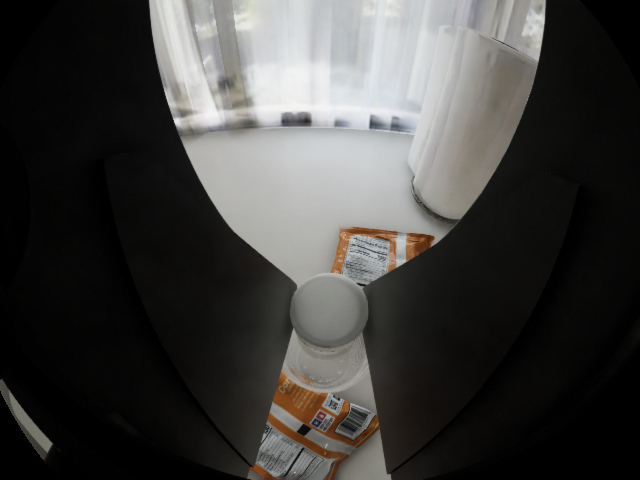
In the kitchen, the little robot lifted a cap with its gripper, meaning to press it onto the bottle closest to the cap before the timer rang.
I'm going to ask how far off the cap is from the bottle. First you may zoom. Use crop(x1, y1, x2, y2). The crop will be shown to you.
crop(270, 270, 390, 390)
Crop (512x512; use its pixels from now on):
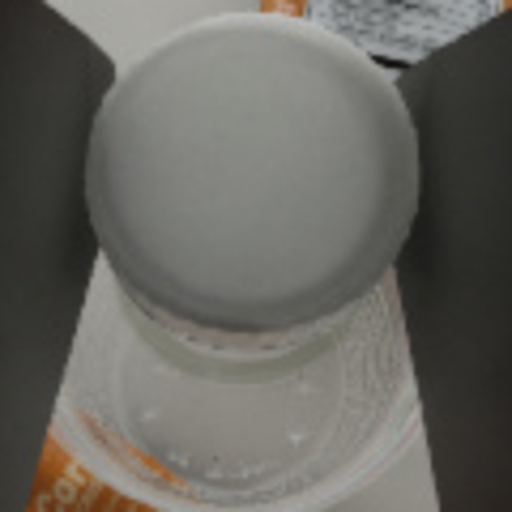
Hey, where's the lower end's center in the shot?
(249, 204)
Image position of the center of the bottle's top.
(242, 255)
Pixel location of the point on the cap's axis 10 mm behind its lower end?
(252, 177)
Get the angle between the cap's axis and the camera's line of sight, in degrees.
13°
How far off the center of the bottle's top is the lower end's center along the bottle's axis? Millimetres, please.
Hard to tell from nearly end-on: roughly 15 to 28 mm. A side view would help.
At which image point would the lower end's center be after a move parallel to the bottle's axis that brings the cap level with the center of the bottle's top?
(243, 250)
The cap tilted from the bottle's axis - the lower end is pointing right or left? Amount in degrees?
Right, 1°
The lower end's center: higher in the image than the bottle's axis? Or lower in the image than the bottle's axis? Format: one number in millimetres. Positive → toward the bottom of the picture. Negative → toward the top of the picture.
-0.6
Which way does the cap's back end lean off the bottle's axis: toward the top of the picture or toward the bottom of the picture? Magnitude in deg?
Down, 2°
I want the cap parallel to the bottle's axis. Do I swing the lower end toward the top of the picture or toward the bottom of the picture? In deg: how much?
Down, 2°
